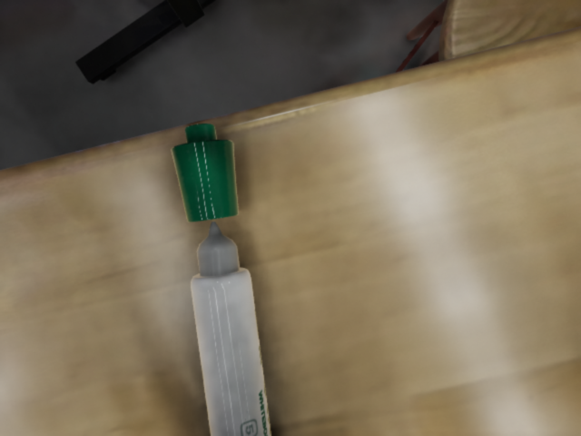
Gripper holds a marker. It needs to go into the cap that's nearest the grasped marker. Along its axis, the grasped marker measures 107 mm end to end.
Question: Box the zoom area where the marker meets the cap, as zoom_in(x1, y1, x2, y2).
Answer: zoom_in(130, 180, 310, 360)
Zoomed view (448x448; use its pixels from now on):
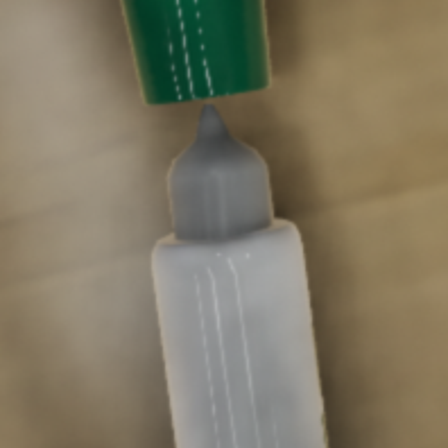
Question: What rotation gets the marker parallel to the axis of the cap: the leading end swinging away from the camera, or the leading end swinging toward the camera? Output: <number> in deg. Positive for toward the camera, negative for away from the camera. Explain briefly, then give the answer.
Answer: Leading end at [208, 104]
30 mm back along its center line: [241, 355]
If it were straight, that would be at [245, 353]
The difference has a component of 0.7 px toward the camera
At about 2.2 px/mm, that's 0.7 / 2.2 = 0.3 mm
Its rear end leans asin(0.3 / 30) = 1° that way, so its leading end points away from the camera
Answer: 1
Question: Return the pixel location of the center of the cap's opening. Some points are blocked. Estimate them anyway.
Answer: [208, 96]
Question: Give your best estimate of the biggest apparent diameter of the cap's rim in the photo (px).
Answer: 117
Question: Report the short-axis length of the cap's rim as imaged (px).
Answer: 3
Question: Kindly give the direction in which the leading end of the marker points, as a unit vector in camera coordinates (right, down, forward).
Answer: [-0.12, -0.99, -0.04]
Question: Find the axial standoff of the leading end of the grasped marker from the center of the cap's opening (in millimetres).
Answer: 0.9
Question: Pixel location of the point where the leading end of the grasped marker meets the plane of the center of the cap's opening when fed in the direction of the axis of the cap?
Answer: [207, 96]
